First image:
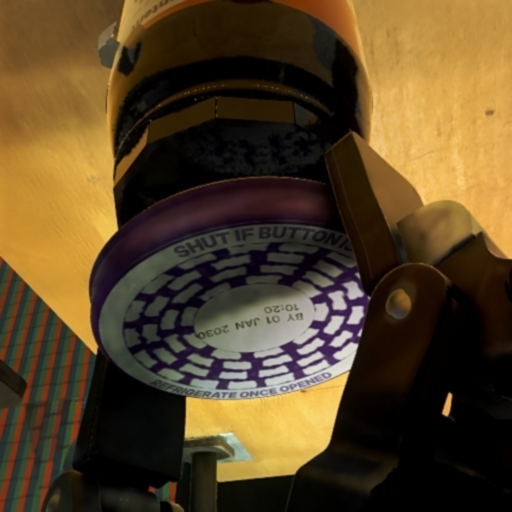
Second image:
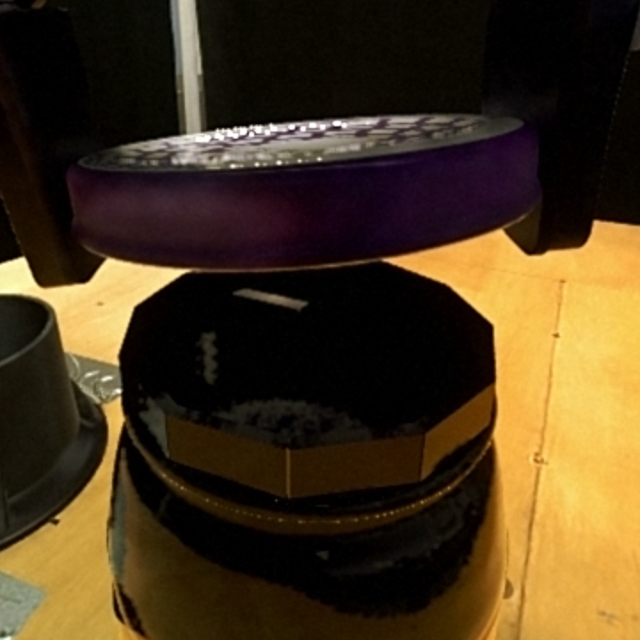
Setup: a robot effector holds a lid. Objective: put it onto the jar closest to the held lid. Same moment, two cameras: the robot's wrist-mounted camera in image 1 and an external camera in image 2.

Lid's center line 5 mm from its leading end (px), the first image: x=253, y=311
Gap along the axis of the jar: 21 mm
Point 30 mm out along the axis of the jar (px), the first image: x=243, y=330
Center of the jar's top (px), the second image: x=307, y=314

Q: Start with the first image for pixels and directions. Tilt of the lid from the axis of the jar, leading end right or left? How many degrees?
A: 5° left

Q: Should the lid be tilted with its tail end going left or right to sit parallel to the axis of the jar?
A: Left
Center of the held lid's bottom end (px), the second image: x=300, y=194
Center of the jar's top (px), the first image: x=242, y=219

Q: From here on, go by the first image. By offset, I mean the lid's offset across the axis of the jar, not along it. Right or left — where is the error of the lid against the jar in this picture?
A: Right

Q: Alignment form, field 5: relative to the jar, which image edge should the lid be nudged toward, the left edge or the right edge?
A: Left edge
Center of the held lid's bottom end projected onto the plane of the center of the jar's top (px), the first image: x=249, y=219
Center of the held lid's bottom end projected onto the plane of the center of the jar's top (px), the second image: x=299, y=311
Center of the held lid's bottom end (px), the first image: x=250, y=291
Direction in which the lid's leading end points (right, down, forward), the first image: [-0.11, -0.76, 0.64]
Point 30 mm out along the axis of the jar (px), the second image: x=309, y=134
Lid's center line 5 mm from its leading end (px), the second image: x=298, y=163

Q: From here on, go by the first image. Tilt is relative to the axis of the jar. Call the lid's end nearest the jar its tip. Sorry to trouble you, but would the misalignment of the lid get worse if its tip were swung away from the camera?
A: Yes

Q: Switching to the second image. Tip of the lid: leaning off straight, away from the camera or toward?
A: Toward

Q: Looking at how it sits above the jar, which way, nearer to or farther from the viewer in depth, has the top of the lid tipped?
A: Away from the viewer

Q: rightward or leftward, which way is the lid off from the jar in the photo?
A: leftward

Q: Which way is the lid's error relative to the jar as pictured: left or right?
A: Left

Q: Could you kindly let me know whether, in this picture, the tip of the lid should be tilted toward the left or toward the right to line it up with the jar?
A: The tip should be tilted toward the left.

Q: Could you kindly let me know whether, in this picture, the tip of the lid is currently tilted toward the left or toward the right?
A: The tip is tilted toward the right.
